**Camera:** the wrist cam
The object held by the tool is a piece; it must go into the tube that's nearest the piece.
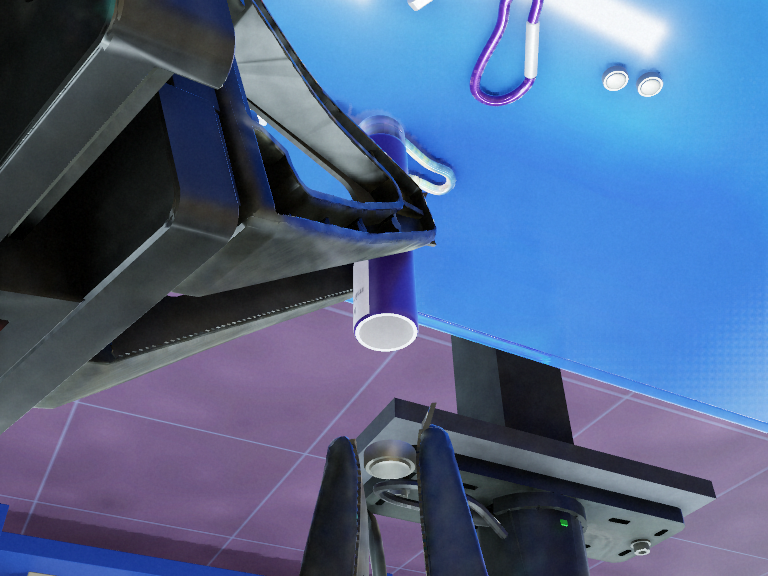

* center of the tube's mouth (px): (386, 332)
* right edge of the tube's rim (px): (413, 331)
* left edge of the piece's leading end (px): (363, 452)
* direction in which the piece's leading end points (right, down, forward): [-0.02, -0.77, 0.64]
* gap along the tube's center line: 29.9 mm
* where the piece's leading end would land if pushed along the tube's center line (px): (387, 311)
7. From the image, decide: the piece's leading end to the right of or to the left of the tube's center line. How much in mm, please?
0.2 mm right
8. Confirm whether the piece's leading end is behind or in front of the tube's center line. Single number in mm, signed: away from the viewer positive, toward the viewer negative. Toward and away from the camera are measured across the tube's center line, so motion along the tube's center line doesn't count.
-6.6
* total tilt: 1°
